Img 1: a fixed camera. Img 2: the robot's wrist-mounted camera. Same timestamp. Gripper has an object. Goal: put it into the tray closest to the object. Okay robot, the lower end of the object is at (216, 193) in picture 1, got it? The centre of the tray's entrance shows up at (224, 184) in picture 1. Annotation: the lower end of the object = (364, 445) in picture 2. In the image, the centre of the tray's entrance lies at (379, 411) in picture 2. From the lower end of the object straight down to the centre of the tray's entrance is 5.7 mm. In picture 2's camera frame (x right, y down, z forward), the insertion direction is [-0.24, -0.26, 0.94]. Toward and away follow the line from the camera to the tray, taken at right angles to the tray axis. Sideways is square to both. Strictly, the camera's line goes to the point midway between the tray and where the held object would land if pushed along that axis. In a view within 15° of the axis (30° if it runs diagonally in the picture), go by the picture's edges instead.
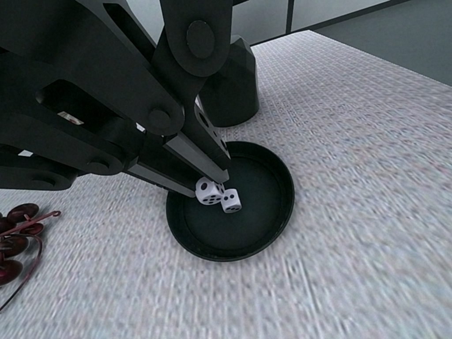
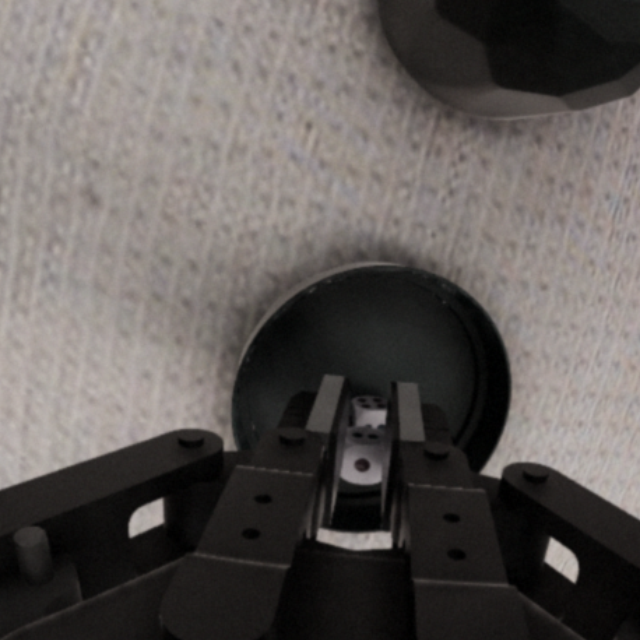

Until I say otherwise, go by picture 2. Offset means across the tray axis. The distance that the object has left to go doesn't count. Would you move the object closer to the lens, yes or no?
Yes
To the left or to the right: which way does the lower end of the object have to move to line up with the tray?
right
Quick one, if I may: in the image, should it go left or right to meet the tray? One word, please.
right
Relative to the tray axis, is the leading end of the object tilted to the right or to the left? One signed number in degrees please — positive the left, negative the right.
-15
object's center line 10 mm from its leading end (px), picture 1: (205, 187)
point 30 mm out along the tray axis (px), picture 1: (208, 152)
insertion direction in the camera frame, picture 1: [0.23, 0.58, 0.78]
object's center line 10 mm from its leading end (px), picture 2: (362, 462)
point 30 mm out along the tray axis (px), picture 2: (411, 459)
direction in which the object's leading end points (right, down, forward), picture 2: [0.04, -0.28, 0.96]
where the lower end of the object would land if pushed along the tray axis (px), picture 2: (359, 436)
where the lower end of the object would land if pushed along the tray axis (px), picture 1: (218, 197)
